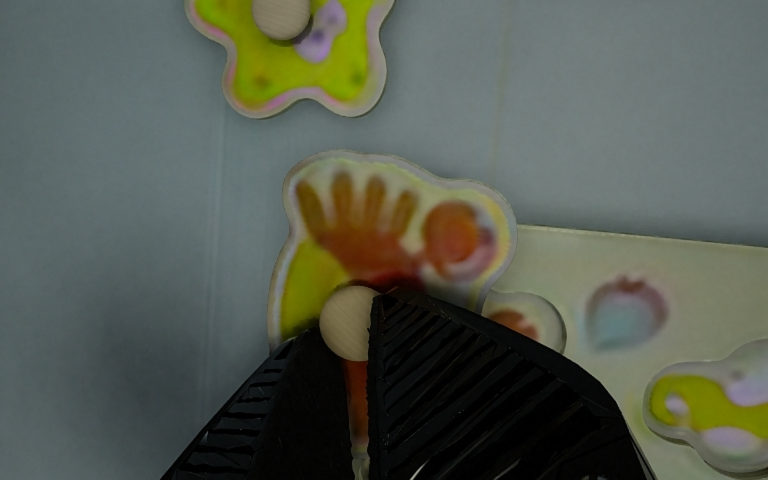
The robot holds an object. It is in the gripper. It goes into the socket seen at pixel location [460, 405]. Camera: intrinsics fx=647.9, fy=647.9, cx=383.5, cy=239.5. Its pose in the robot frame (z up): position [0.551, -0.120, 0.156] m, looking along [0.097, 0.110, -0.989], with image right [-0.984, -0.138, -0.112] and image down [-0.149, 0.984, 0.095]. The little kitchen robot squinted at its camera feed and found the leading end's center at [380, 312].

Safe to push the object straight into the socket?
Not yet. Tilt the object's tail end 3° right and 5° up in the image, pivoting on its leading end. Turn it 5° counterclockwise, as seen from its tail end. Move the object 15.6 mm right and 28.4 mm down in the image. Then guide it straight in.
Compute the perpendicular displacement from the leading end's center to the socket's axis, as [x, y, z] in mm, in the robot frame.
[-19.4, 25.9, 0.0]
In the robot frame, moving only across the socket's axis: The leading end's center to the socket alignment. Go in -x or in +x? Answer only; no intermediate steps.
-x
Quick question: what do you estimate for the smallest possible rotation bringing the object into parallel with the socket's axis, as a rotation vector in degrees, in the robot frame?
[5, -3, 0]
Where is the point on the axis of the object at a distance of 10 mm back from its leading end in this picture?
[370, 328]
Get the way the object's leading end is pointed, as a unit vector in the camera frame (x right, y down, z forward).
[0.17, -0.18, 0.97]
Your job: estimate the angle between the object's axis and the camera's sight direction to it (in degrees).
20
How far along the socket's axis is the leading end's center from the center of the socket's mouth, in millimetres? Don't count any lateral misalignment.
29.6 mm
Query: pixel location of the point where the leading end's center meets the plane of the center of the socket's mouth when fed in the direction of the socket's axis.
[395, 286]
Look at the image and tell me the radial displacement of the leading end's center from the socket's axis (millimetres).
32.4
